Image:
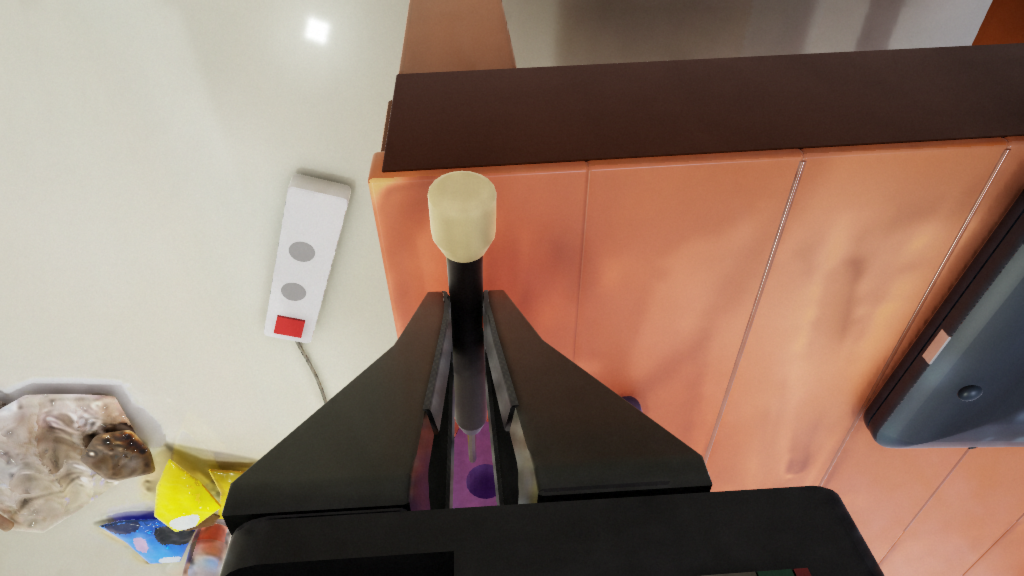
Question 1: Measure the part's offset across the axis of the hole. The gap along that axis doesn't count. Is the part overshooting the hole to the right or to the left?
left
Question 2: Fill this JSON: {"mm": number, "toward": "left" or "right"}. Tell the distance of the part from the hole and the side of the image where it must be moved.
{"mm": 4.1, "toward": "right"}
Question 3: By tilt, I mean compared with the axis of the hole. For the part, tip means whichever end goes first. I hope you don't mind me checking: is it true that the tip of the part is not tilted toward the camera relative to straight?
Yes
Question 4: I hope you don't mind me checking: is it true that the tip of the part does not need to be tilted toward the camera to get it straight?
No
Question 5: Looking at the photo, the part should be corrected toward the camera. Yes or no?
No
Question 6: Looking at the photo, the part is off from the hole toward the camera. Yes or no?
Yes
